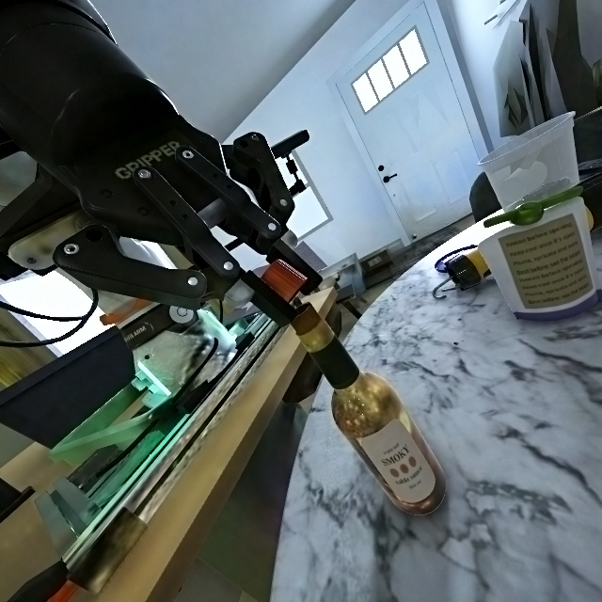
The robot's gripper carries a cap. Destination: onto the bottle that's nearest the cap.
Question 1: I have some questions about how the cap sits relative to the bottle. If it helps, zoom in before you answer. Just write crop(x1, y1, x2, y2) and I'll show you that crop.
crop(250, 250, 350, 350)
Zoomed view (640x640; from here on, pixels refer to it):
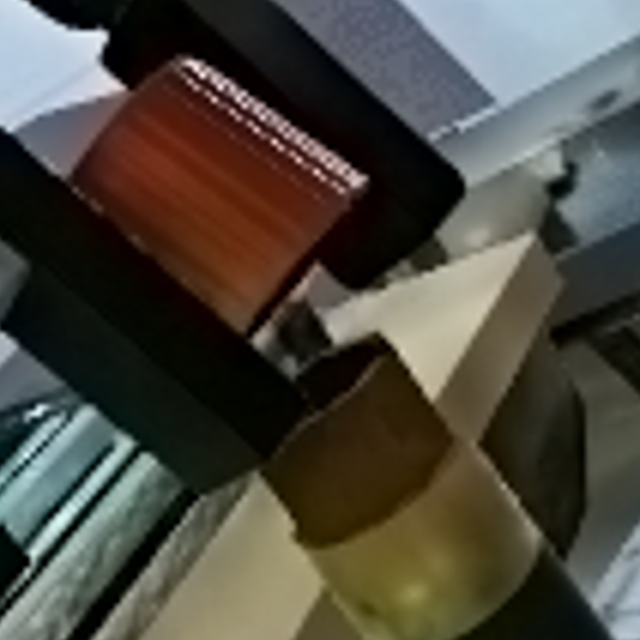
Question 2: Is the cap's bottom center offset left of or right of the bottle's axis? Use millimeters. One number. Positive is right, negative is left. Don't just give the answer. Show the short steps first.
Bottom at [293, 280], bottle at [311, 389]
Gap along the axis ≈ 11.0 mm
Pushed straight on, it lands at [356, 373]
Its miss has a component of 46.5 px right
Scale that way ≈ 10.32 px/mm
Offset = 46.5 / 10.32 = 4.5 mm
Answer: 4.5
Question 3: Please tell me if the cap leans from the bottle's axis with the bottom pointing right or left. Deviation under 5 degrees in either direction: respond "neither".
Right
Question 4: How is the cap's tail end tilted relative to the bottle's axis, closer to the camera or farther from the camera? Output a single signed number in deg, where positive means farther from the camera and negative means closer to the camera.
17
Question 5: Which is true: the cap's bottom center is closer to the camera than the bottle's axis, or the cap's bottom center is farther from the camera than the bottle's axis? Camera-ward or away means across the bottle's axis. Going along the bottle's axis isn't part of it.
Closer
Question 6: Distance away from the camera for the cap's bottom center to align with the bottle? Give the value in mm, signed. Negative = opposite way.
4.0
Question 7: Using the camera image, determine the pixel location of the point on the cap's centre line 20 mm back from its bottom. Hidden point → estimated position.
[128, 147]
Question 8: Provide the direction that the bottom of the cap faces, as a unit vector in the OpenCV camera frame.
[0.78, 0.63, -0.03]
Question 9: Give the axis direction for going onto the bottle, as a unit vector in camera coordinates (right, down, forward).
[0.54, 0.80, 0.26]
